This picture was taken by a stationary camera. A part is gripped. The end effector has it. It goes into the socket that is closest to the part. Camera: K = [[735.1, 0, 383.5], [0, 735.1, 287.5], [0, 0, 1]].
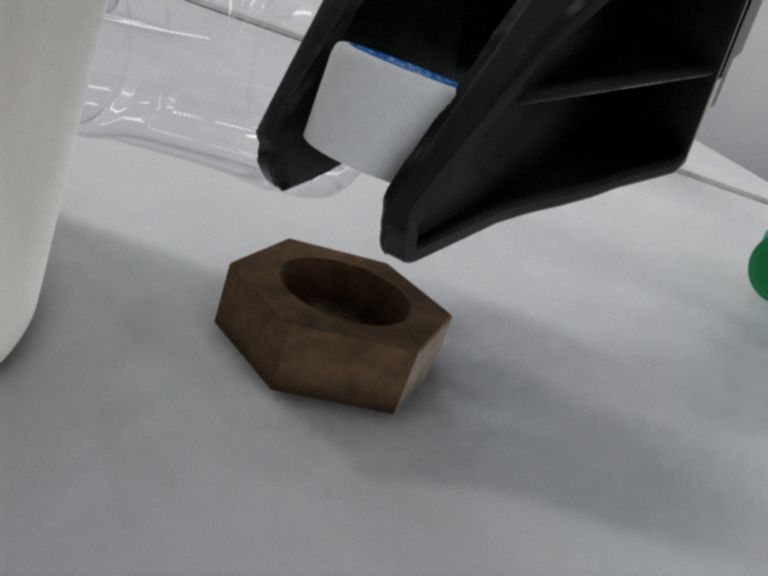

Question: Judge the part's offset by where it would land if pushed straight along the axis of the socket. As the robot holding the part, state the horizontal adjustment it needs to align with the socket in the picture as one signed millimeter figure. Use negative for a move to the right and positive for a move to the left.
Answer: -2 mm
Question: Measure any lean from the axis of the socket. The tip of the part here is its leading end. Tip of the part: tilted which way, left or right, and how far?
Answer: 2° to the left
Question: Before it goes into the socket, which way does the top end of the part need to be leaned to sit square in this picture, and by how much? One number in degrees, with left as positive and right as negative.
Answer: 2°
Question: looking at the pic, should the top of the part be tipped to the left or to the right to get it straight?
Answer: left
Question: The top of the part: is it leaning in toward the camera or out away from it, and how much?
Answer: Out away from the camera, 3 degrees
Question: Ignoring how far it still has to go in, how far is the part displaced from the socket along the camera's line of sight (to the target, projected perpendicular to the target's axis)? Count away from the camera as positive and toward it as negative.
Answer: -16 mm
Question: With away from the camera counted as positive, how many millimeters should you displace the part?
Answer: 16 mm
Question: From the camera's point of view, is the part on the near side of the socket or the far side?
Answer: The near side.
